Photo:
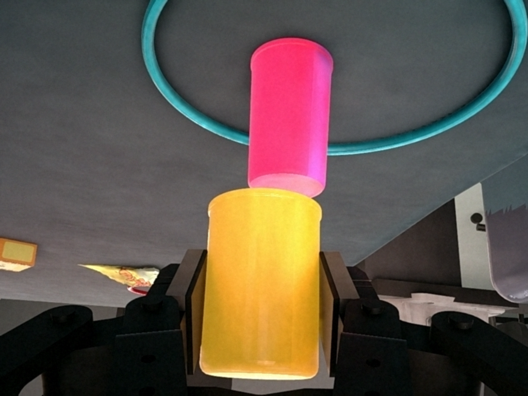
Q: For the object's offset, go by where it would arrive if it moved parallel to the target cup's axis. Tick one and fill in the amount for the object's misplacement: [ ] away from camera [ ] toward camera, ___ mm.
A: Toward camera, 14 mm
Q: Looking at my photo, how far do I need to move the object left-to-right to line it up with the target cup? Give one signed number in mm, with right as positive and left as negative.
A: +7 mm
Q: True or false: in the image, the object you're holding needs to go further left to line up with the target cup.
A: False
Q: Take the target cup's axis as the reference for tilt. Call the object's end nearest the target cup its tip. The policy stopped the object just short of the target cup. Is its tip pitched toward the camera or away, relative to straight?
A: Its tip is pitched away from the camera.
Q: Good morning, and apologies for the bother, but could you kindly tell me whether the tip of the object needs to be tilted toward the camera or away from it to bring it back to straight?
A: Toward
